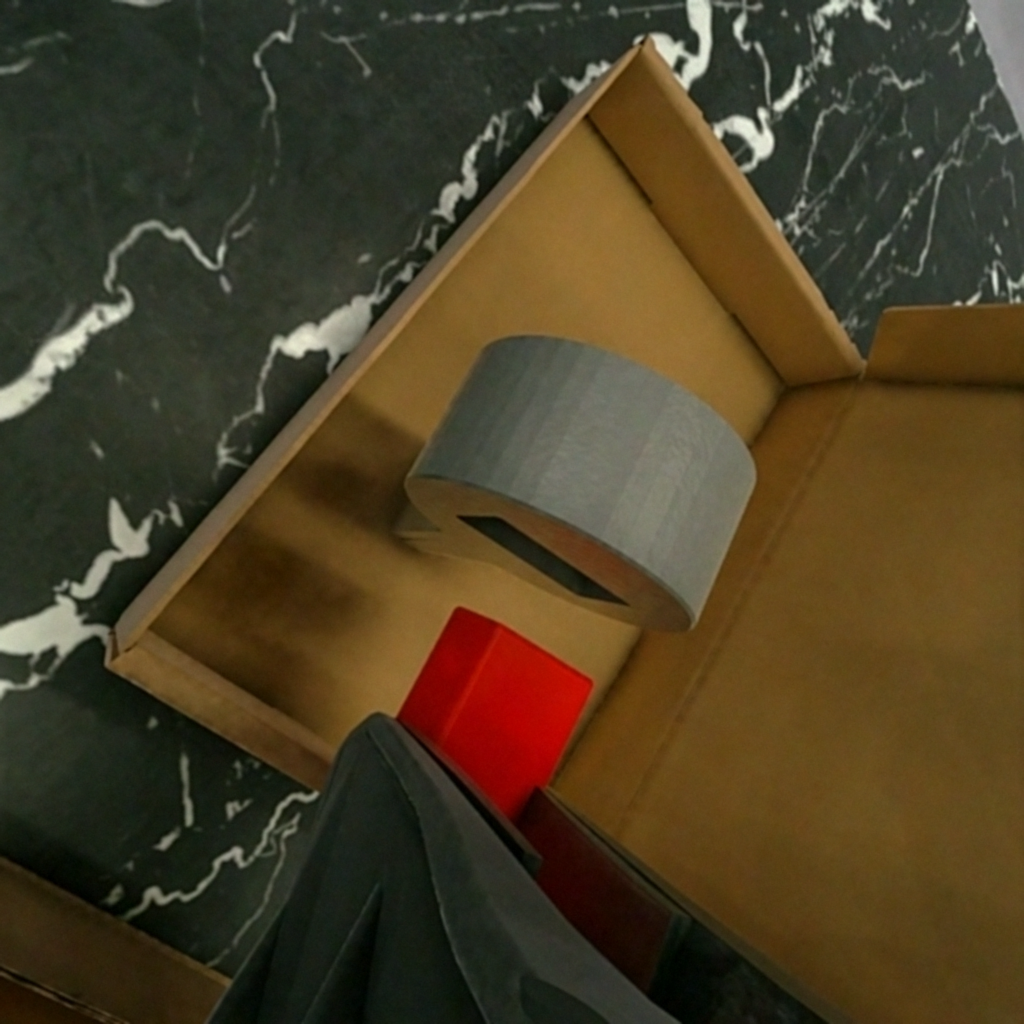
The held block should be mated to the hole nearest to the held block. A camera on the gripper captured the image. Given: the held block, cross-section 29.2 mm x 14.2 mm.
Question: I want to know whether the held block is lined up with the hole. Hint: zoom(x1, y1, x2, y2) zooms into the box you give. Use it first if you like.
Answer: zoom(340, 400, 800, 860)
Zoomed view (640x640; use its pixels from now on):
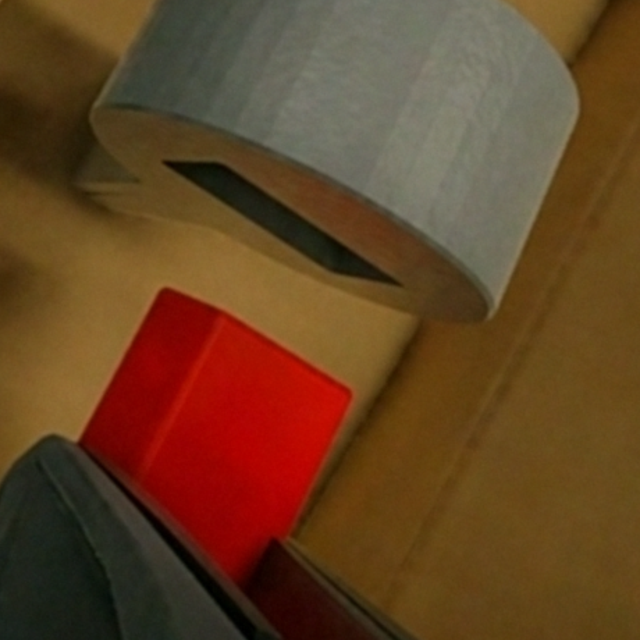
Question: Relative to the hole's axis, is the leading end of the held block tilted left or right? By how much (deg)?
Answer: 1° right
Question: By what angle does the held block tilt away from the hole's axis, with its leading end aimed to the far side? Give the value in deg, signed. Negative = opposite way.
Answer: -1
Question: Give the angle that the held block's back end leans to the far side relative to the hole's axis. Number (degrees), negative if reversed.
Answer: 1
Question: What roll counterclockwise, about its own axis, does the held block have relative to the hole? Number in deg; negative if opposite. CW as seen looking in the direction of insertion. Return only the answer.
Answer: -11
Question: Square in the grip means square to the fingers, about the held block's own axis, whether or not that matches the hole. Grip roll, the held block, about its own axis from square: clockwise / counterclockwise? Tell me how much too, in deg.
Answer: 11° clockwise
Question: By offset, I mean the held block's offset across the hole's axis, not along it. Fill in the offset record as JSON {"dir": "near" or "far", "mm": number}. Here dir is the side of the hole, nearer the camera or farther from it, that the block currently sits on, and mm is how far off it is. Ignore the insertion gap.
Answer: {"dir": "far", "mm": 6.3}
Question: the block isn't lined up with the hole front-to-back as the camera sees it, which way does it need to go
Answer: forward, toward the camera
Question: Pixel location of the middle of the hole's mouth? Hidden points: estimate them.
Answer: (282, 224)
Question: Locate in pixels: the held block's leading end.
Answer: (262, 338)
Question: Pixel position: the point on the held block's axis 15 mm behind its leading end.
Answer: (210, 441)
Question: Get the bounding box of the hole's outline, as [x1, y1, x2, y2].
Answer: [157, 160, 409, 288]
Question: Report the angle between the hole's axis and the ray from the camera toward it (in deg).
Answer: 78
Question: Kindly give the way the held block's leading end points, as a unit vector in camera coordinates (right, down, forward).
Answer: [0.46, -0.86, 0.23]
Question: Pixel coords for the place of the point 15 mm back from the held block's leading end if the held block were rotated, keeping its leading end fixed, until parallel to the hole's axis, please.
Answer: (211, 442)
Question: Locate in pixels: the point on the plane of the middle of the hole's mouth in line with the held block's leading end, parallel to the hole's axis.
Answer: (306, 246)
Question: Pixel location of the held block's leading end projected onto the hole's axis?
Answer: (235, 319)
